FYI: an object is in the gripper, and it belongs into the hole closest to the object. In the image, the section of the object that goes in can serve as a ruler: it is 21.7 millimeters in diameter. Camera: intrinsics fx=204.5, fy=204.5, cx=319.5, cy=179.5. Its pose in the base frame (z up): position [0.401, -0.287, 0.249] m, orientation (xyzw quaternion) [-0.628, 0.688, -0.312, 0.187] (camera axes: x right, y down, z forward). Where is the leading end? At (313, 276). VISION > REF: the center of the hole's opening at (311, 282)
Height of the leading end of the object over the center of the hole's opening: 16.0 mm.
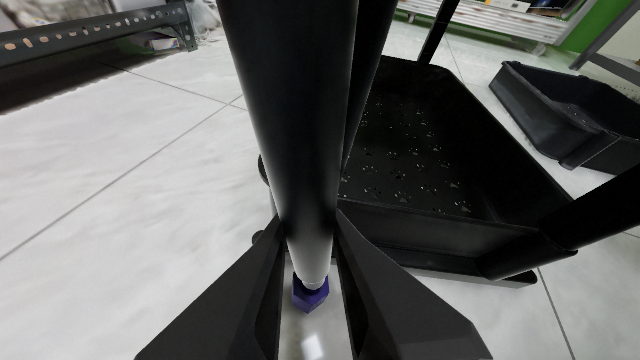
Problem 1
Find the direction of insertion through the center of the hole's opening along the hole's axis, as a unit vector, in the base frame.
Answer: [0.00, 0.00, -1.00]

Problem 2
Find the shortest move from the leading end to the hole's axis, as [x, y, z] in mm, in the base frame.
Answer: [0.1, 0.3, 0.0]

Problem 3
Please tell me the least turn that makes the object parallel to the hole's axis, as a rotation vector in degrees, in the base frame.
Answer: [8, 0, 0]

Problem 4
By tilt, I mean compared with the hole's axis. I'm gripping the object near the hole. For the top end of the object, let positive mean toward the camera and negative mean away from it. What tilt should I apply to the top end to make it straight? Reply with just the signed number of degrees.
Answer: -4

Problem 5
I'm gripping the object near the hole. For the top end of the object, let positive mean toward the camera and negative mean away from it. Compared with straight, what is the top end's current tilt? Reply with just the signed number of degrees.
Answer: 4

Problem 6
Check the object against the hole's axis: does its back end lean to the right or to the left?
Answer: left

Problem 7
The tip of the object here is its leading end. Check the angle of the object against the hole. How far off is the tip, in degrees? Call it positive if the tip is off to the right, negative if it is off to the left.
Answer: +7°
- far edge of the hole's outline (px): (315, 270)
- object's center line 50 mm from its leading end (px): (311, 256)
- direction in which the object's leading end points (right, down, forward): [0.00, 0.65, 0.76]
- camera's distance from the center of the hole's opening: 22.3 cm
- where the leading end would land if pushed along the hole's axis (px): (311, 282)
